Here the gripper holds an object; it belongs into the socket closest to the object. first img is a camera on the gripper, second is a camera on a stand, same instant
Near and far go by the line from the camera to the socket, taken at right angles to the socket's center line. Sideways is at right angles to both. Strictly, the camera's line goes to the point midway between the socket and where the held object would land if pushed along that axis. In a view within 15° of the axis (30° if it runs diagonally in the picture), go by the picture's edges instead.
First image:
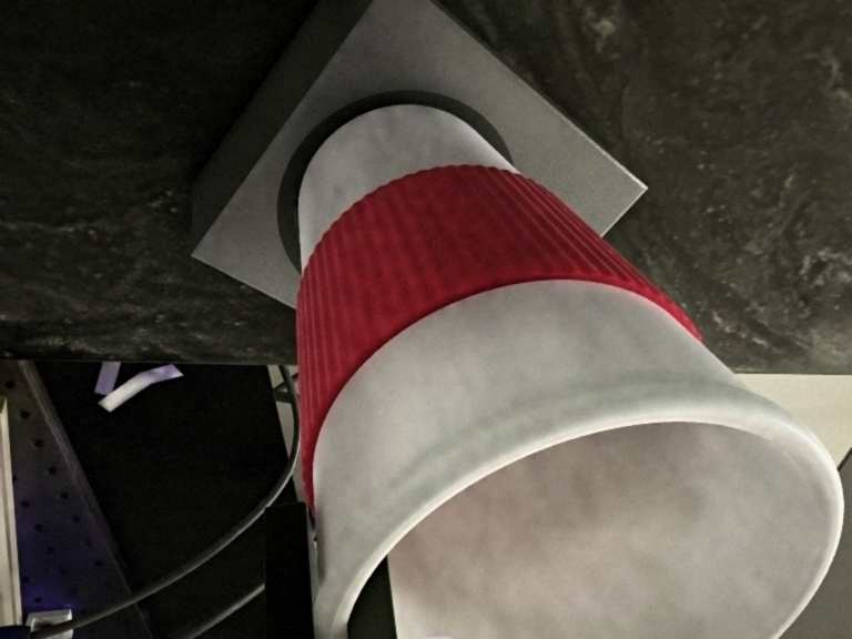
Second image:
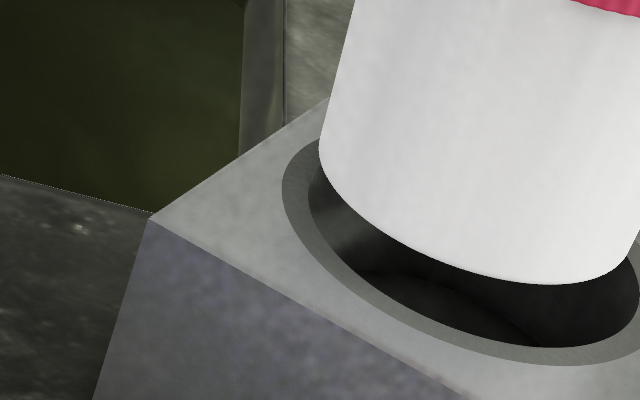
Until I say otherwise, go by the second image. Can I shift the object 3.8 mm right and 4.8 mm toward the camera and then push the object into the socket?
Yes. It's already straight, so go ahead.
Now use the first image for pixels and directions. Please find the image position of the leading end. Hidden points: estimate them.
(401, 204)
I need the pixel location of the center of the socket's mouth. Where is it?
(400, 210)
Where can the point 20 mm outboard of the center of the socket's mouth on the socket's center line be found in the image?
(413, 239)
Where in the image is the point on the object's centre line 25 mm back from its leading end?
(417, 238)
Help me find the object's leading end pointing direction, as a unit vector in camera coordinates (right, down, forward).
[-0.22, -0.54, 0.81]
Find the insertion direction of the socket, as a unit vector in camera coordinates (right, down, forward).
[-0.23, -0.57, 0.79]
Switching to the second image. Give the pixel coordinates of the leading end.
(473, 194)
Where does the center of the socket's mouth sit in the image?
(475, 238)
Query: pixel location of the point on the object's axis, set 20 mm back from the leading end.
(504, 112)
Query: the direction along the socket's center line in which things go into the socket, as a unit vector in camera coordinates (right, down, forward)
[-0.29, 0.82, 0.49]
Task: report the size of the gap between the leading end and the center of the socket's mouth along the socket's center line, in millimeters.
6.8
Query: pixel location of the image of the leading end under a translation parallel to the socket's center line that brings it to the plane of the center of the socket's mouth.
(462, 221)
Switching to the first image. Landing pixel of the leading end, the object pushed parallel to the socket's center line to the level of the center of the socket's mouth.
(397, 195)
